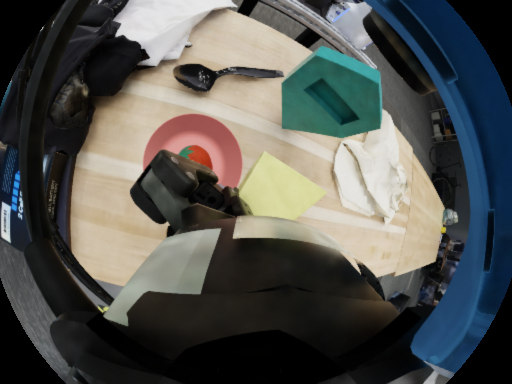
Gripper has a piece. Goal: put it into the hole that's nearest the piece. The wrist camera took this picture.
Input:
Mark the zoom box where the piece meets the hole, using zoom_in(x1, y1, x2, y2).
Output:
zoom_in(200, 50, 410, 260)
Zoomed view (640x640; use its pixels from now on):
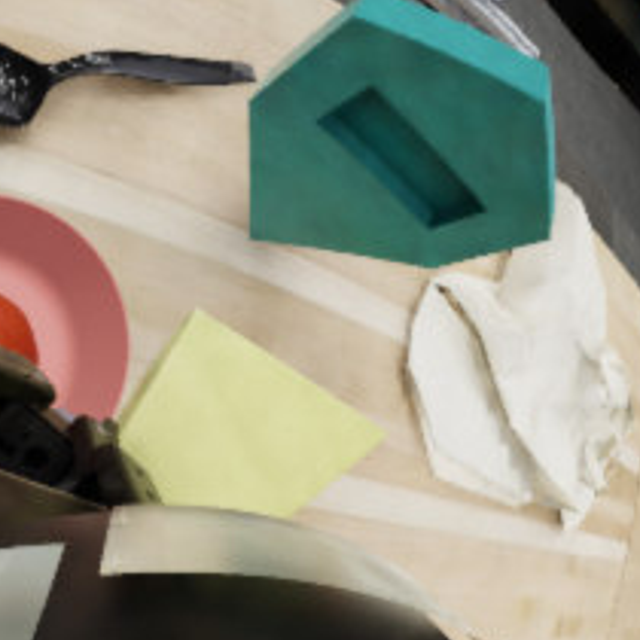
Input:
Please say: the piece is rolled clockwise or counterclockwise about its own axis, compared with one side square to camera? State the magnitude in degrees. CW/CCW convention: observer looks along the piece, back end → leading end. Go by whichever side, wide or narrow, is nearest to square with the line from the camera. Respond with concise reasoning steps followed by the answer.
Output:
Across its leading end, its midline runs from (179, 325) to (359, 439)
Square to the camera, that would run from (174, 337) to (374, 432)
So it's rolled about 18° clockwise
=> Clockwise, 18°
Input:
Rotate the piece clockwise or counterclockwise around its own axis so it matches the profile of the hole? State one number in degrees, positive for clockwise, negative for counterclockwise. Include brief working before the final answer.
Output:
Across its leading end, its midline runs from (179, 325) to (359, 439)
Matched to the hole, that would run from (187, 319) to (347, 440)
So it's rolled about 11° counterclockwise
=> 11
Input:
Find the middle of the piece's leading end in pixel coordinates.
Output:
(275, 384)
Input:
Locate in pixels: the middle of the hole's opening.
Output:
(403, 164)
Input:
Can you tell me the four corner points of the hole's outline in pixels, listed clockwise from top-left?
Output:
(314, 121), (371, 84), (488, 211), (427, 230)
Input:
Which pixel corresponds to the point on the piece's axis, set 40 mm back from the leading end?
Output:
(224, 490)
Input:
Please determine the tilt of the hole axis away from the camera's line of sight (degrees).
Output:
45°
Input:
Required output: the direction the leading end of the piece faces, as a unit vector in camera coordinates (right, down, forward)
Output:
[0.45, -0.86, 0.22]
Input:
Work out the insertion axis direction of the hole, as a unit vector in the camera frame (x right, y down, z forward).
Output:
[0.45, -0.88, 0.18]
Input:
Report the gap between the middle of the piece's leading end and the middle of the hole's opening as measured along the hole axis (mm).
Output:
121.7 mm
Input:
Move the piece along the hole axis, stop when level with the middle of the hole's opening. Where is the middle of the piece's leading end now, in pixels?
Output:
(380, 145)
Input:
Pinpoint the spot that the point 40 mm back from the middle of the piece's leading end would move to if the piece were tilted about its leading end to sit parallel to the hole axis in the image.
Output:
(224, 490)
